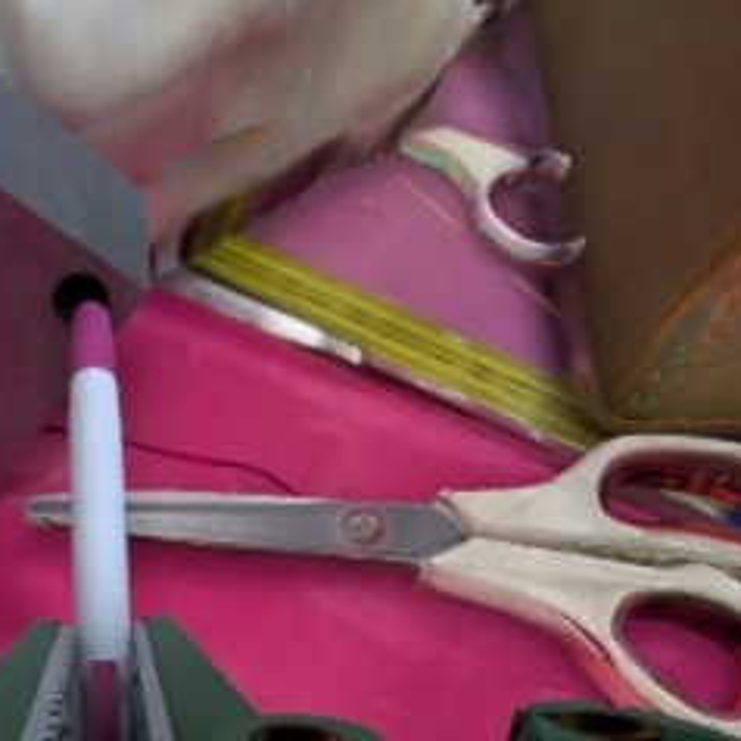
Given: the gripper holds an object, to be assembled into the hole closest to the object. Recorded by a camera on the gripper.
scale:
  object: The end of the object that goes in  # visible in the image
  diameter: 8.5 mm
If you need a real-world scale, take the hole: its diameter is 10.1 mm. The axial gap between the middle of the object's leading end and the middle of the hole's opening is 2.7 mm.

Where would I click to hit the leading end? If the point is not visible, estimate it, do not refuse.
[90, 310]
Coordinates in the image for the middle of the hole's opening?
[80, 300]
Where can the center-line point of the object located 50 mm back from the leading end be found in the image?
[99, 549]
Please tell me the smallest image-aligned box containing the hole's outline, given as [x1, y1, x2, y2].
[53, 274, 107, 325]
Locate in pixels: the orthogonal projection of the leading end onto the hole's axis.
[81, 312]
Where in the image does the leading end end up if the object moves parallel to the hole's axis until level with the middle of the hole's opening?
[89, 299]
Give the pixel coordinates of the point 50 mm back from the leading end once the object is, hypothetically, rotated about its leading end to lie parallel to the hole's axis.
[100, 549]
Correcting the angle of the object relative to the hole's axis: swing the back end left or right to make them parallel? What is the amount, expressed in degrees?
0°
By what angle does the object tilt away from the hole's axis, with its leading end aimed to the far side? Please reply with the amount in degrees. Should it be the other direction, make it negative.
0
